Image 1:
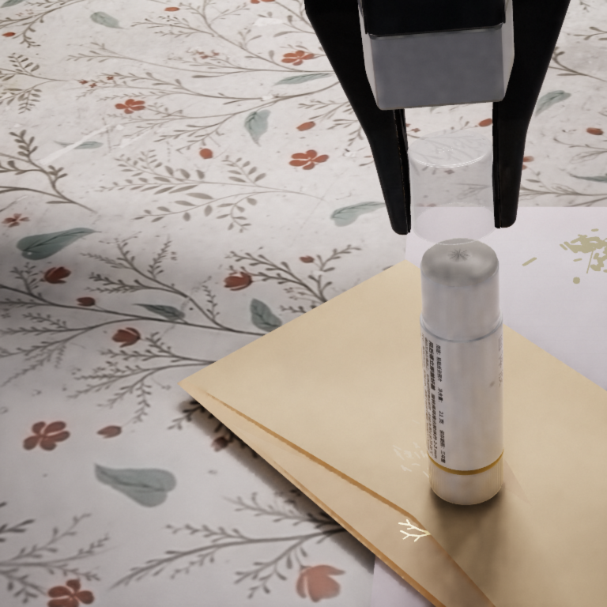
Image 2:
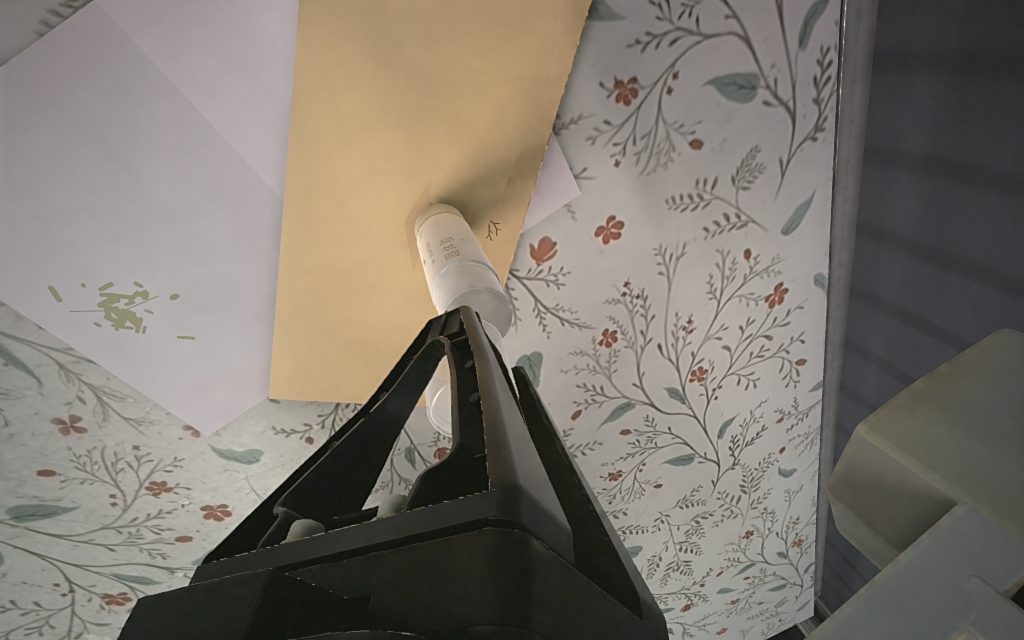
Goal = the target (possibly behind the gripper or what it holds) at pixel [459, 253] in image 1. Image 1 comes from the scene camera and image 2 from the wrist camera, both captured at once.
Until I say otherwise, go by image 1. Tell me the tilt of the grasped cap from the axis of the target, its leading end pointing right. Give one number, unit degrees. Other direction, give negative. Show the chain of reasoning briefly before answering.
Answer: Leading end at (455, 223)
20 mm back along its center line: (450, 163)
If it were straight, that would be at (453, 166)
The difference has a component of 2.3 px left
At about 3.44 px/mm, that's 2.3 / 3.44 = 0.7 mm
Its rear end leans asin(0.7 / 20) = 2° that way, so its leading end points right
Answer: +2
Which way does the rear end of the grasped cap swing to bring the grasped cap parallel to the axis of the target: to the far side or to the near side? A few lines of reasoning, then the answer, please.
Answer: If it were straight, the grasped cap would be seen about 55° from end-on
It's seen about 61° from end-on
Its rear end leans 61 - 55 = 6° to the far side, so its leading end points to the near side
Answer: Near side
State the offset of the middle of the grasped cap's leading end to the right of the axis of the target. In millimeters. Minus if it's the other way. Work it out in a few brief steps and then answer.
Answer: Leading end at (455, 223), target at (459, 253)
Gap along the axis ≈ 5.0 mm
Pushed straight on, it lands at (455, 237)
Its miss has a component of 3.1 px left
Scale that way ≈ 3.36 px/mm
Offset = 3.1 / 3.36 = 0.9 mm
Answer: -0.9
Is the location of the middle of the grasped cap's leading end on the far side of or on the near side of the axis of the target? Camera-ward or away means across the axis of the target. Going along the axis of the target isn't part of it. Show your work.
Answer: Image 1: leading end at (455, 223), target at (459, 253)
Image 2: leading end at (462, 351), target at (480, 325)
Let g be the gap along the axis, d the offset away from image 1's camera, and s the offset to the right in image 1
s ≈ -0.9 mm
In image 1 it looks 9.2 mm out along the axis: 0.81 g + 0.58 d = 9.2
In image 2 it looks -8.2 mm across the axis (right is positive): -0.97 d - 0.25 s = -8.2
Solving: g = 5.1 mm, d = 8.7 mm
Answer: Far side
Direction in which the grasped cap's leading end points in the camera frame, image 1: [0.11, 0.84, 0.52]
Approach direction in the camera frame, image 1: [0.08, 0.79, 0.60]
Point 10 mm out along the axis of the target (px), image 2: (487, 341)
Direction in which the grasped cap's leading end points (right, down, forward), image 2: [-0.21, -0.57, 0.80]
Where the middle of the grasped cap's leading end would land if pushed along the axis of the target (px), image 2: (459, 342)
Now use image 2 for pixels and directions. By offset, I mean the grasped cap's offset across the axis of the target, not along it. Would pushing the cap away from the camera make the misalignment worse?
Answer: Yes
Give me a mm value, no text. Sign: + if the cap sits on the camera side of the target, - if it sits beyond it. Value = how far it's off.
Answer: -3.5
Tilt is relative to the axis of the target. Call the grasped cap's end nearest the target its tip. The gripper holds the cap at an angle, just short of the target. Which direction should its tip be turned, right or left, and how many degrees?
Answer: Left, 4 degrees
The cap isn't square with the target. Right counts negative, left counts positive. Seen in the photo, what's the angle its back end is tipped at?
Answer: 4°
